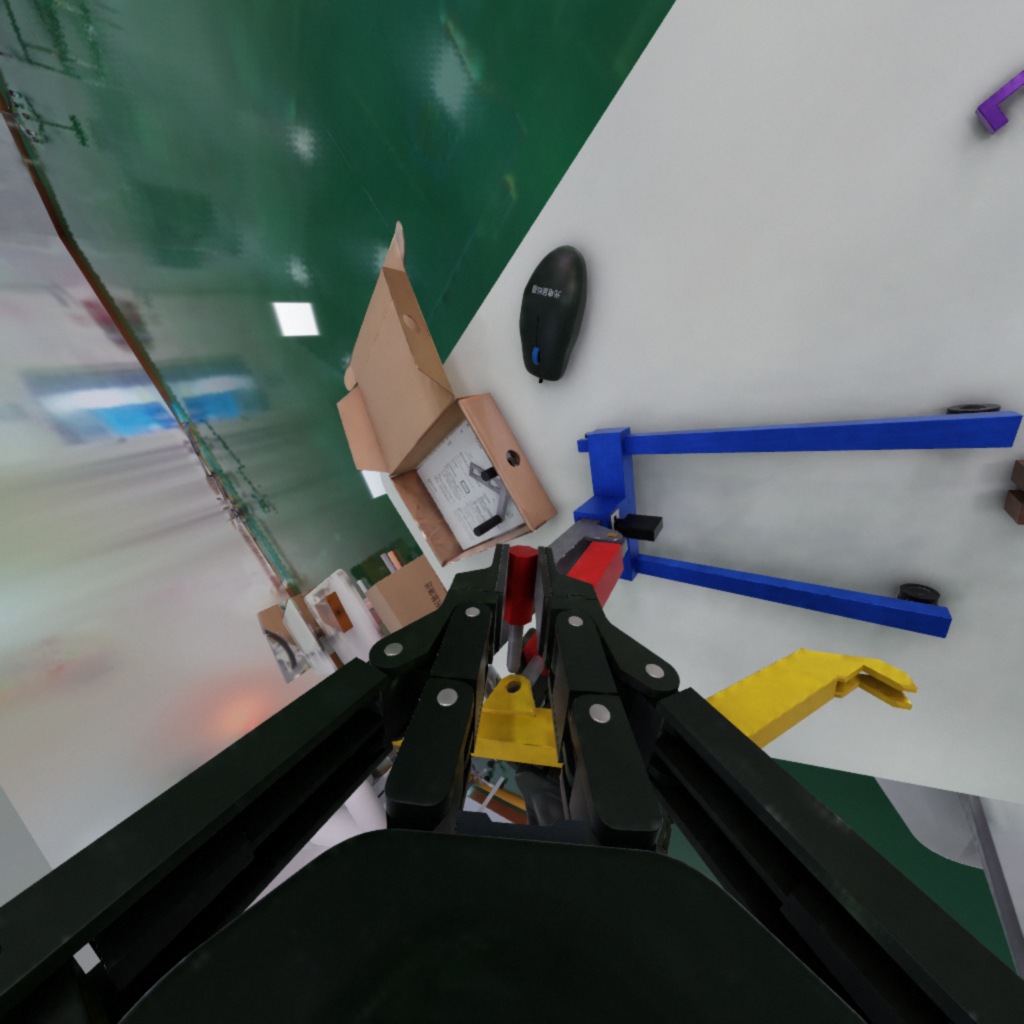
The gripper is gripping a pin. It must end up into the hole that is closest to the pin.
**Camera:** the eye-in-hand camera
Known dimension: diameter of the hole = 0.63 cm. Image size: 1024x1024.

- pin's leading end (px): (512, 669)
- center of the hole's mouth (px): (512, 685)
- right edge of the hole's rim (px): (519, 683)
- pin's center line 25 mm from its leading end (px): (517, 619)
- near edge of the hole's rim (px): (514, 691)
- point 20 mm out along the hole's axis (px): (504, 651)
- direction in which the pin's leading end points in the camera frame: [-0.07, 0.96, 0.26]
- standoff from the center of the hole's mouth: 11.5 mm
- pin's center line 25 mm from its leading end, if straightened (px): (501, 623)
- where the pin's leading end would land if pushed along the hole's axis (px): (517, 689)
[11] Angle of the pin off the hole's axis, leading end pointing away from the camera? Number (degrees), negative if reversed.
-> -2.5
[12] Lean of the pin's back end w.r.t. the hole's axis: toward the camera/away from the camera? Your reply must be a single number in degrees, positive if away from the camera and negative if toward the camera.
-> 2.5
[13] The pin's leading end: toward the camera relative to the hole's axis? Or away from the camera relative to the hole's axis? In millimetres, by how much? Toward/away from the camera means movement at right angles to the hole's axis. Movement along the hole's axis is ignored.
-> 2.4 mm toward
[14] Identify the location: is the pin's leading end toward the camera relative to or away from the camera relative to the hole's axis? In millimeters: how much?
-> 2.4 mm toward
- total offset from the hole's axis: 2.9 mm
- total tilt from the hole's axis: 15.6 deg
